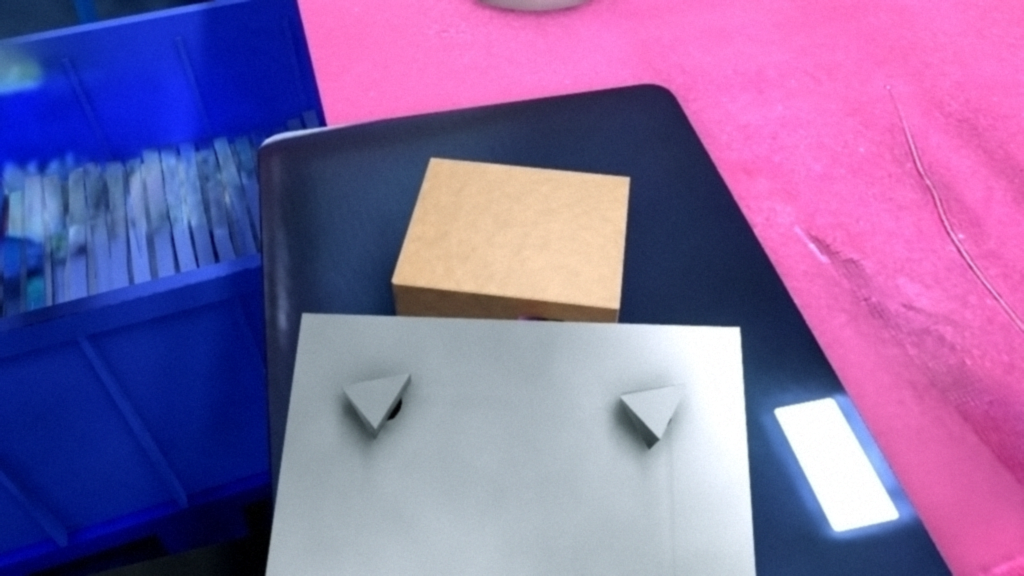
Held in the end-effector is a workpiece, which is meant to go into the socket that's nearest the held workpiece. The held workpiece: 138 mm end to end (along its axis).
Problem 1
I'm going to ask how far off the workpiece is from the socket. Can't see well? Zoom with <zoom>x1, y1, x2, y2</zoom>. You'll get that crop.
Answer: <zoom>450, 260, 590, 400</zoom>
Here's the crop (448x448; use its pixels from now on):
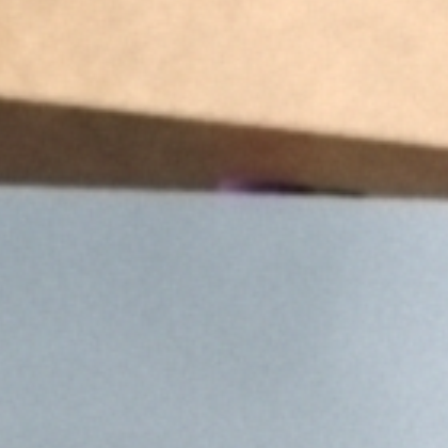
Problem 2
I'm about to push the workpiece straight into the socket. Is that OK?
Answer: Not yet. Tilt the workpiece's tail end 5.1° left and 9.7° away from the camera, pivoting on its leading end. Move the workpiece 6 mm right and 4 mm away from the camera. Then push it straight in.
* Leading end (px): (258,185)
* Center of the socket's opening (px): (322,224)
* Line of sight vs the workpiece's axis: 41.2°
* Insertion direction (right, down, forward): [0.14, -0.74, 0.66]
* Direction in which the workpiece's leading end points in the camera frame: [0.04, -0.63, 0.77]
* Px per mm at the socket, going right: 12.2
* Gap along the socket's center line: 0 mm
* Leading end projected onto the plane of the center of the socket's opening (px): (259,181)
